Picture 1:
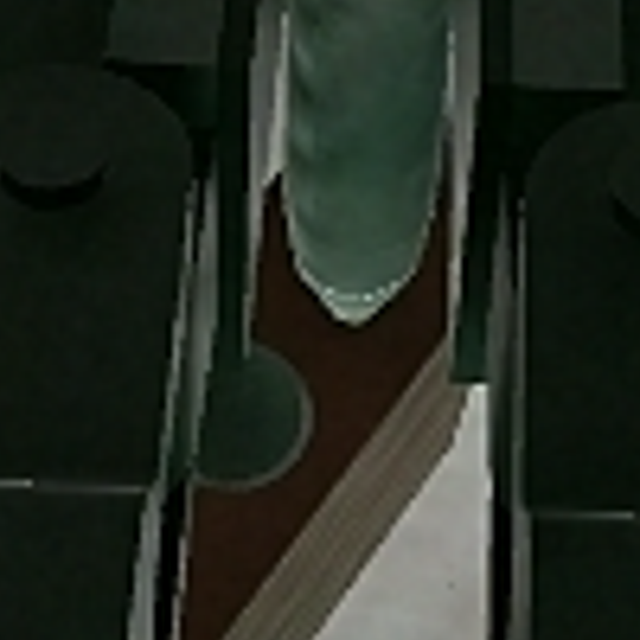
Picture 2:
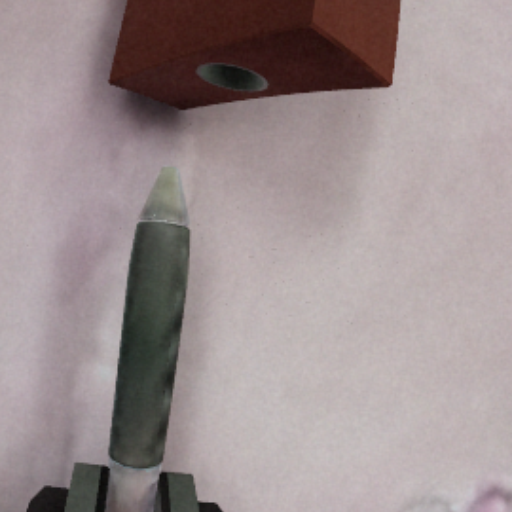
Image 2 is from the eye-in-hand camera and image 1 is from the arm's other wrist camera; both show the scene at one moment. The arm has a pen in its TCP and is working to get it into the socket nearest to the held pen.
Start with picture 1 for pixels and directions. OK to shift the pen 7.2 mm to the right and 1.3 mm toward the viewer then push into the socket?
Not yet. That move goes the wrong way. Swing the pen's tail end 5° to the right, pivoting on its leading end. Shift the pen 7.2 mm to the left and 1.3 mm toward the viewer. Then push it straight in.
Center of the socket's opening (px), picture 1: [230, 413]
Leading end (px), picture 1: [353, 305]
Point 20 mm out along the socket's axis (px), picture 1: [253, 294]
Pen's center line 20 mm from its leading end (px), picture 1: [360, 172]
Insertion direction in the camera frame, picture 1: [-0.17, 0.57, 0.81]
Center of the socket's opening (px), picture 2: [232, 77]
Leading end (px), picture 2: [170, 167]
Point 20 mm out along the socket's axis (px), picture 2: [211, 181]
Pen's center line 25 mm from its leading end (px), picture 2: [154, 308]
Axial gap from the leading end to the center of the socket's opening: 19.1 mm
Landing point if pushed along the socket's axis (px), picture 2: [190, 68]
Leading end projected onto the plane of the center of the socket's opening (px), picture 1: [325, 417]

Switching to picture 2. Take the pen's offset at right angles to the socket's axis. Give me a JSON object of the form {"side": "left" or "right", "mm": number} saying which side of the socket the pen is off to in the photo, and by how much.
{"side": "left", "mm": 7.3}

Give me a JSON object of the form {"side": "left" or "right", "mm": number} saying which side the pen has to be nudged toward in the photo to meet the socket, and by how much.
{"side": "right", "mm": 7.3}
